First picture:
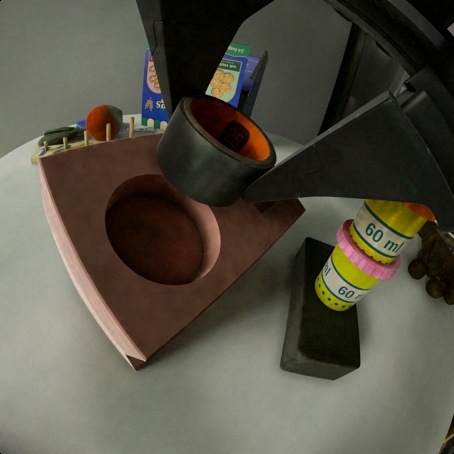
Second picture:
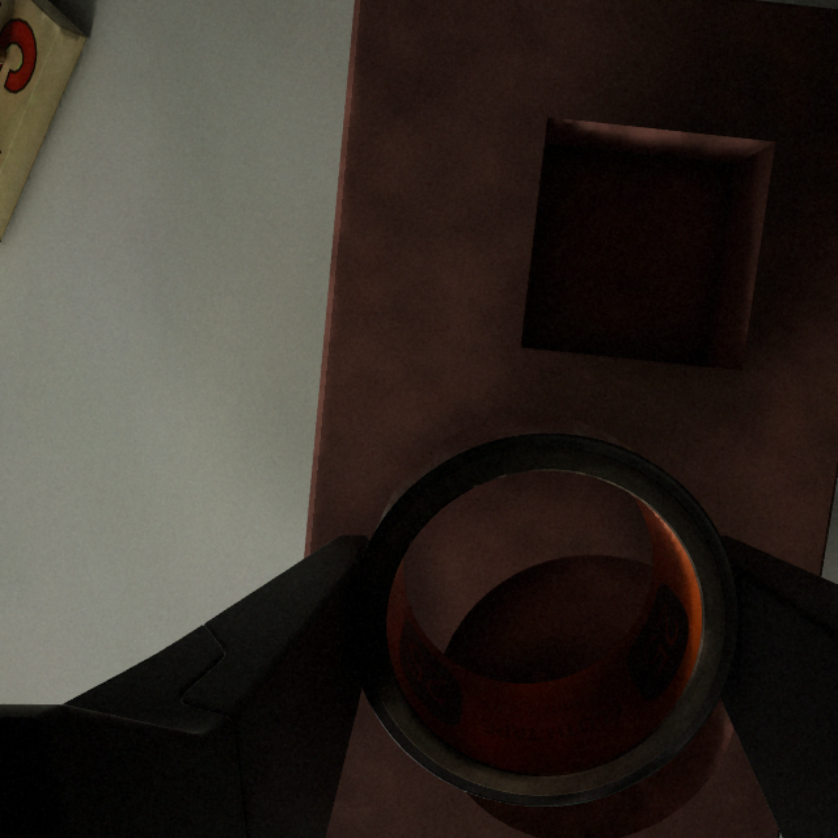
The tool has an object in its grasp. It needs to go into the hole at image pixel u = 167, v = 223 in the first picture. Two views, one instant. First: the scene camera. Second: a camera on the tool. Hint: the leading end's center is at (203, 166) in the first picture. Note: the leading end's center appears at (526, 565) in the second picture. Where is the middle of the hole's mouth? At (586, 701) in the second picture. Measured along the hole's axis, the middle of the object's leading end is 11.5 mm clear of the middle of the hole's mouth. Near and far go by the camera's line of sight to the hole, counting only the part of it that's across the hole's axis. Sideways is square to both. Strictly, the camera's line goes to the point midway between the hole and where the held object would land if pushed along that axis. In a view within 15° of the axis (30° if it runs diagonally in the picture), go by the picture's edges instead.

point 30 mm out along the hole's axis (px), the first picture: (204, 180)
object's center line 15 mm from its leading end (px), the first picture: (219, 144)
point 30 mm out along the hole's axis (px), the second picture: (636, 807)
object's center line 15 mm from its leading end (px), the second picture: (537, 597)
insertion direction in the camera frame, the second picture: [0.00, -0.10, 0.99]
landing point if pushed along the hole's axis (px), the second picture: (517, 545)
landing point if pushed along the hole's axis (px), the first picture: (191, 181)
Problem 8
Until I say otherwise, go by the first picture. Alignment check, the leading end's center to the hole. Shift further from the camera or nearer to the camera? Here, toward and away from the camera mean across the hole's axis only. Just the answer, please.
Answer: nearer
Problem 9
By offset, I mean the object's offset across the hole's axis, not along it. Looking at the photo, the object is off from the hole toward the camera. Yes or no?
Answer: No
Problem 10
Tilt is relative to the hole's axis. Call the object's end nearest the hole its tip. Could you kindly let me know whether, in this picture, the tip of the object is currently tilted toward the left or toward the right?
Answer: The tip is tilted toward the right.
